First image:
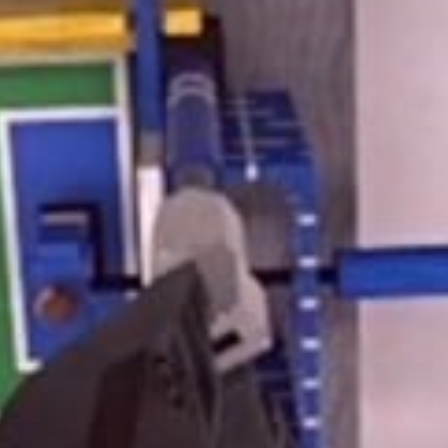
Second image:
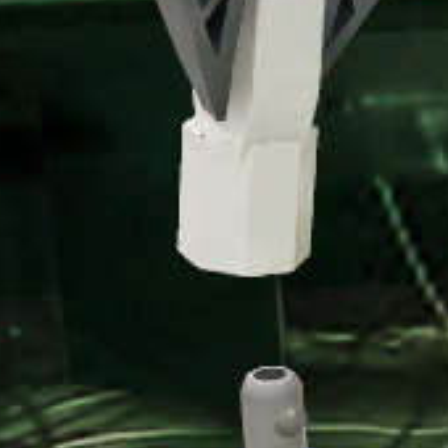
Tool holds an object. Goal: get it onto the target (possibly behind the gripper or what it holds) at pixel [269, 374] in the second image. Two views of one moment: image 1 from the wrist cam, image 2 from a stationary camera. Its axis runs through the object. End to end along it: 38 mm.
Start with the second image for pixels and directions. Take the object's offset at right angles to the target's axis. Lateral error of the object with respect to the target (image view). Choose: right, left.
Left
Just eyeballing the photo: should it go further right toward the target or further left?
It should go further right.
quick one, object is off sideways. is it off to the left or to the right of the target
to the left
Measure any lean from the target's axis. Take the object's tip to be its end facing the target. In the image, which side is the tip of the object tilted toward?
Left
